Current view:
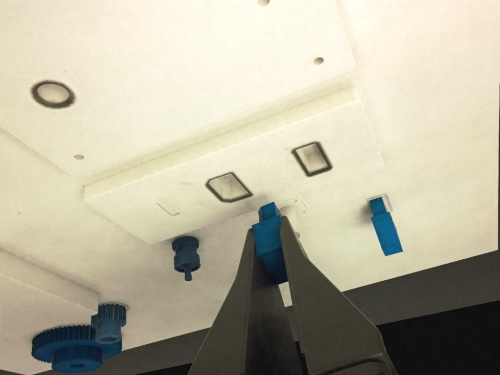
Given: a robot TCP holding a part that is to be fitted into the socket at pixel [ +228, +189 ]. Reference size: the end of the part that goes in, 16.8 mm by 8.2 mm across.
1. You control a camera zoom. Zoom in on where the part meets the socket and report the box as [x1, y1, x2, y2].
[140, 140, 350, 350]
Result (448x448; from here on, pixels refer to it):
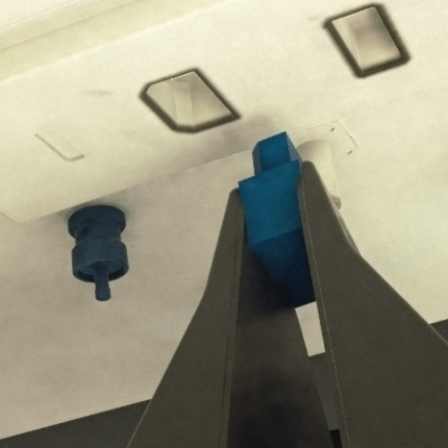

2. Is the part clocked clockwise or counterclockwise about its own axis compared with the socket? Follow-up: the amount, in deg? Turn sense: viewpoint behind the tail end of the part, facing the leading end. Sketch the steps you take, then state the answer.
Across its leading end, its midline runs from [263, 171] to [301, 157]
Matched to the socket, that would run from [264, 171] to [301, 157]
So it's rolled about 1° clockwise
Answer: clockwise, 1 deg

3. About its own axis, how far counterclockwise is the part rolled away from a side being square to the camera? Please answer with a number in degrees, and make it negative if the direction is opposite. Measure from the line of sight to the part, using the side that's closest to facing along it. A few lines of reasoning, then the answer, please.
Across its leading end, its midline runs from [263, 171] to [301, 157]
Square to the camera, that would run from [262, 168] to [302, 161]
So it's rolled about 15° counterclockwise
Answer: +15

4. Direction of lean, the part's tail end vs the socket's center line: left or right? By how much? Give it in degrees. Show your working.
Leading end at [282, 164]
20 mm back along its center line: [295, 242]
If it were straight, that would be at [299, 257]
The difference has a component of 2.1 px left
At about 5.39 px/mm, that's 2.1 / 5.39 = 0.4 mm
Its tail end leans asin(0.4 / 20) = 1° that way, so its leading end points right
Answer: left, 1 deg

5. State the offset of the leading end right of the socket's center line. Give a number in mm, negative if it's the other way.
+16.5

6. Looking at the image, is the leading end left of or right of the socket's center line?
right

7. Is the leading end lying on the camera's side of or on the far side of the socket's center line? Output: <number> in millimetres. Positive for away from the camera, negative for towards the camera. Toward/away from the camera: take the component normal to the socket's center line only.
+8.4

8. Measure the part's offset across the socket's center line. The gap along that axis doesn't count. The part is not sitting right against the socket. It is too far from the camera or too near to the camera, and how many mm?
Too far from the camera, by 8.4 mm.

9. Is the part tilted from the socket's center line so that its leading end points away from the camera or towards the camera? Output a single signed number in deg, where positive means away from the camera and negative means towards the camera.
+15

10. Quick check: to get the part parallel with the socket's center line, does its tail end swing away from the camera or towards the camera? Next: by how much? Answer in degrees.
away, 15 deg

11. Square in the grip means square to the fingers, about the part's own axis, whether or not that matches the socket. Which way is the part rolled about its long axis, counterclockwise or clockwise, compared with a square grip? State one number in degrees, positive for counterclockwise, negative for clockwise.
-2
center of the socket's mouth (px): [188, 104]
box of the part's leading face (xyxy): [251, 132, 315, 193]
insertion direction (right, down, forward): [-0.13, -0.84, 0.53]
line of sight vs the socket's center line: 58 deg
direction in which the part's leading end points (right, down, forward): [-0.09, -0.67, 0.74]

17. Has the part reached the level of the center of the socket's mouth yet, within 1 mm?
no
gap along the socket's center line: 12.0 mm
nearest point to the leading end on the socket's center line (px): [195, 157]
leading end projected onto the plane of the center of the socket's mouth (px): [273, 113]
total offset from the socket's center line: 18.5 mm
